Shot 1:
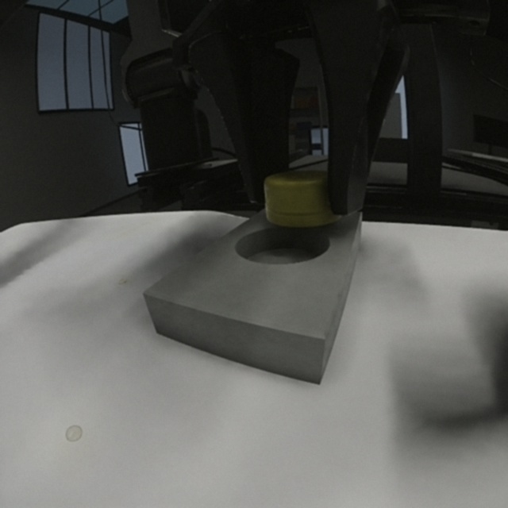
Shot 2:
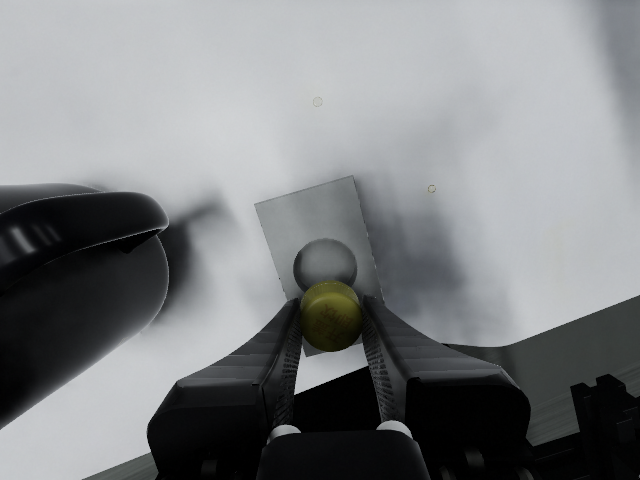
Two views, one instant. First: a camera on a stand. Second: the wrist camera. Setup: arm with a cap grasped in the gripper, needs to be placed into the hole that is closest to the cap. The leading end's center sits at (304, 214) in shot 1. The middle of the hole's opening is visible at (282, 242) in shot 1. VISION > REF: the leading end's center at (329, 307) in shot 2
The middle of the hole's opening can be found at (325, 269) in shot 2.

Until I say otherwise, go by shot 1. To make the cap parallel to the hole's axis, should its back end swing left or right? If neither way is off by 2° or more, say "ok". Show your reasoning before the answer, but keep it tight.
Leading end at (304, 214)
10 mm back along its center line: (302, 190)
If it were straight, that would be at (303, 190)
The difference has a component of 0.6 px left
At about 2.48 px/mm, that's 0.6 / 2.48 = 0.2 mm
Its back end leans asin(0.2 / 10) = 1° that way, so its leading end points right
Answer: ok

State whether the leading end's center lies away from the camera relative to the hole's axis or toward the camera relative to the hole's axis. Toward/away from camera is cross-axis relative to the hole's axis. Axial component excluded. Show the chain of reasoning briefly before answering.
Shot 1: leading end at (304, 214), hole at (282, 242)
Shot 2: leading end at (329, 307), hole at (325, 269)
Let g be the gap along the axis, d the offset away from shot 1's camera, and s the offset to the right in shot 1
s ≈ 8.9 mm
In shot 1 it looks 11.2 mm out along the axis: 0.92 g + 0.38 d - 0.02 s = 11.2
In shot 2 it looks 20.1 mm out along the axis: 0.33 g + 0.82 d + 0.47 s = 20.1
Solving: g = 5.2 mm, d = 17.3 mm
Answer: away

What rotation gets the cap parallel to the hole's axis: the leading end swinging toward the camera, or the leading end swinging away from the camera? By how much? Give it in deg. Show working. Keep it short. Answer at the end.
If it were straight, the cap would be seen about 74° from end-on
It's seen about 73° from end-on
Its back end leans 74 - 73 = 1° toward the camera, so its leading end points away from the camera
Answer: 1° toward
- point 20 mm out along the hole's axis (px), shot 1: (279, 187)
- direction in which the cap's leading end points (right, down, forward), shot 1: [0.12, 0.90, 0.42]
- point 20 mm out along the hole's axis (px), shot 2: (326, 284)
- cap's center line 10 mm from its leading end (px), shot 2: (330, 317)
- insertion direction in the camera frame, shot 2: [0.00, -0.21, 0.98]
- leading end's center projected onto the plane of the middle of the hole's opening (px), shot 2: (329, 303)
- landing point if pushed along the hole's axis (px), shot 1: (304, 226)

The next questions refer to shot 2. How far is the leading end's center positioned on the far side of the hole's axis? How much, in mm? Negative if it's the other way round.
+19.4

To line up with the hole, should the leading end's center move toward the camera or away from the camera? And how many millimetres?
19.4 mm toward
